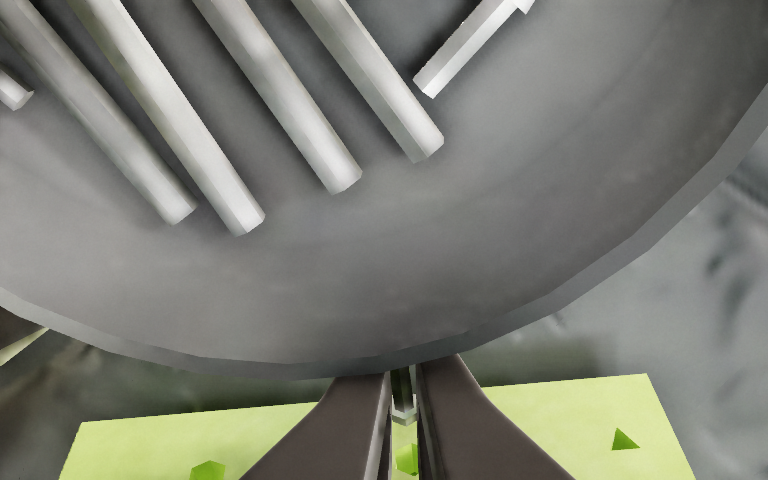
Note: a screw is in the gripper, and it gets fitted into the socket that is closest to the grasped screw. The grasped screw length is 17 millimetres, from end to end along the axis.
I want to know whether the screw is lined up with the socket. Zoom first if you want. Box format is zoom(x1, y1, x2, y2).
zoom(320, 320, 480, 480)
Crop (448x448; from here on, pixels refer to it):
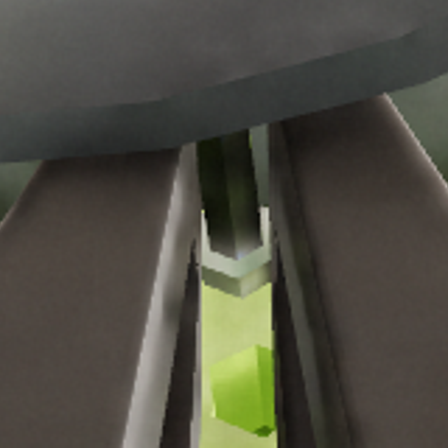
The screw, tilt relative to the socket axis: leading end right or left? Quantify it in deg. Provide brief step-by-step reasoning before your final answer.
Leading end at (239, 264)
10 mm back along its center line: (225, 164)
If it were straight, that would be at (228, 165)
The difference has a component of 3.0 px left
At about 15.97 px/mm, that's 3.0 / 15.97 = 0.2 mm
Its rear end leans asin(0.2 / 10) = 1° that way, so its leading end points right
So: 1° right
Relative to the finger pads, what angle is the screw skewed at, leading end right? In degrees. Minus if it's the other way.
5
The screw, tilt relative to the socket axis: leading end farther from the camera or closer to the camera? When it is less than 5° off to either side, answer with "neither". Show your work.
If it were straight, the screw would be seen about 37° from end-on
It's seen about 38° from end-on
Its rear end leans 38 - 37 = 1° farther from the camera, so its leading end points closer to the camera
So: neither
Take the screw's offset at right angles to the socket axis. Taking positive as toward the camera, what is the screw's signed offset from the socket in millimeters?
-3.0 mm
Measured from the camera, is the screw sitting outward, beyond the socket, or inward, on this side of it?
Outward
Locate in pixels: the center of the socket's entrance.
(259, 390)
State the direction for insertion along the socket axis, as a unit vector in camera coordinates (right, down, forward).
[0.09, 0.79, 0.61]
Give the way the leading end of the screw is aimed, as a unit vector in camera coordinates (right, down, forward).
[0.11, 0.79, 0.60]
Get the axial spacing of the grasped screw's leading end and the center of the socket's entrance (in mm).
9.8
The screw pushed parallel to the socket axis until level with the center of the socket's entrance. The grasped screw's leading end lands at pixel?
(249, 352)
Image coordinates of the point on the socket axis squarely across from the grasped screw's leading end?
(250, 302)
